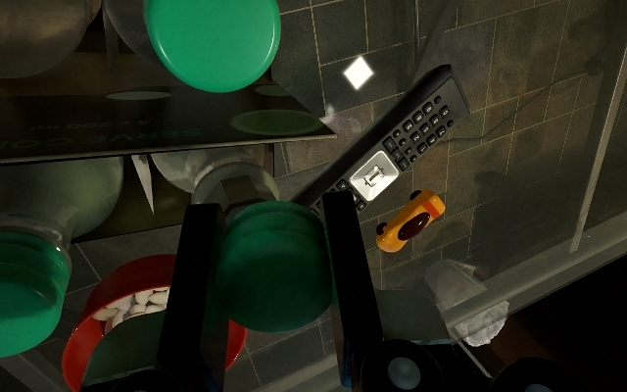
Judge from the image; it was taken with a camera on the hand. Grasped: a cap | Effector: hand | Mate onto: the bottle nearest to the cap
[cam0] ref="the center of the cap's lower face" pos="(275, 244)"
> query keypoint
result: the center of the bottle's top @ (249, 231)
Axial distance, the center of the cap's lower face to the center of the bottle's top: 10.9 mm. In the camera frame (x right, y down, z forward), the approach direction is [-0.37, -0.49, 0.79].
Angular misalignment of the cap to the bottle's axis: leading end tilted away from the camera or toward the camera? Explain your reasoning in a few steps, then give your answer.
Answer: Leading end at (275, 244)
10 mm back along its center line: (276, 272)
If it were straight, that would be at (288, 270)
The difference has a component of 3.0 px toward the camera
At about 3.22 px/mm, that's 3.0 / 3.22 = 0.9 mm
Its rear end leans asin(0.9 / 10) = 5° that way, so its leading end points away from the camera
=> away

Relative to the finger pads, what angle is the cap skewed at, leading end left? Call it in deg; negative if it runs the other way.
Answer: +1

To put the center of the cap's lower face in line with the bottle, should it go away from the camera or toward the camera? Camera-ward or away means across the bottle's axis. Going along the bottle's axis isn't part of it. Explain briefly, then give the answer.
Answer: Leading end at (275, 244), bottle at (249, 231)
Gap along the axis ≈ 10.9 mm
Pushed straight on, it lands at (264, 220)
Its miss has a component of 4.0 px toward the camera
Scale that way ≈ 2.98 px/mm
Offset = 4.0 / 2.98 = 1.3 mm
=> away
